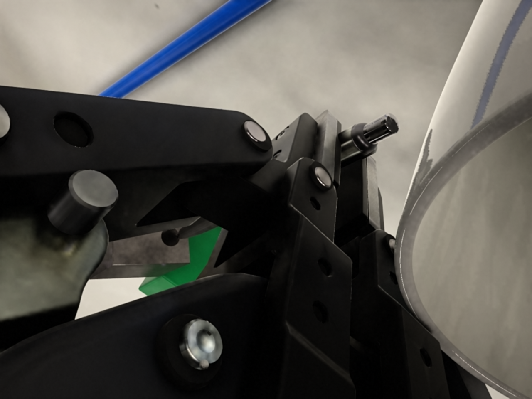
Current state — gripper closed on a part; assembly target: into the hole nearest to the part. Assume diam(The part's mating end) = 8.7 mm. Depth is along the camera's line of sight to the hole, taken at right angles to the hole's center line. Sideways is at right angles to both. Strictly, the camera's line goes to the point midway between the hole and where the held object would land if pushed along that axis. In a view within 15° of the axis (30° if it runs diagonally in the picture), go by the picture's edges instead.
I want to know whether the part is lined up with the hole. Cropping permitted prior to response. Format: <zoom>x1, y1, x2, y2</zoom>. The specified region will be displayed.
<zoom>140, 210, 240, 310</zoom>
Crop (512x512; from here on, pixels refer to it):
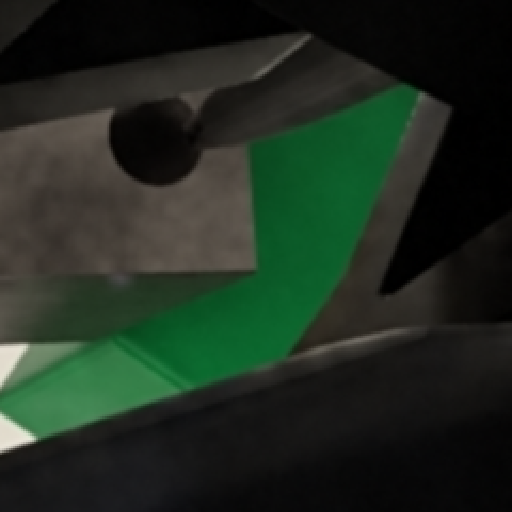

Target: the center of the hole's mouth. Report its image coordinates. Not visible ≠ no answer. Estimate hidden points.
(156, 137)

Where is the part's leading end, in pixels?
(197, 134)

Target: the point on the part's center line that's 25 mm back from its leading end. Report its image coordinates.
(312, 73)

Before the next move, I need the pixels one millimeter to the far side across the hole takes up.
9.4

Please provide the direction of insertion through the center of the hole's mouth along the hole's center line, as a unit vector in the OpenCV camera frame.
[-0.56, 0.29, 0.77]

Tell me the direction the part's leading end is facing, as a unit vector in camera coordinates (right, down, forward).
[-0.56, 0.28, 0.78]

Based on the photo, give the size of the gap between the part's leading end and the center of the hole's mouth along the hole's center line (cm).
0.68 cm

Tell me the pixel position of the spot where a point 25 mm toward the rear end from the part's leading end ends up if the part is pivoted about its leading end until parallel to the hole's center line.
(313, 69)

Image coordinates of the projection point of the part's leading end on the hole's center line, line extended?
(183, 121)

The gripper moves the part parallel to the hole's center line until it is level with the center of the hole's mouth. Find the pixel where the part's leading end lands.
(169, 149)

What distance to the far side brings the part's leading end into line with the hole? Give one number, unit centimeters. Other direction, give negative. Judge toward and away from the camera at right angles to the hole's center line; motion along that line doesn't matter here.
-0.05

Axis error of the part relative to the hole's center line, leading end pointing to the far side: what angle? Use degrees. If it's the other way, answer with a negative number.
0.6
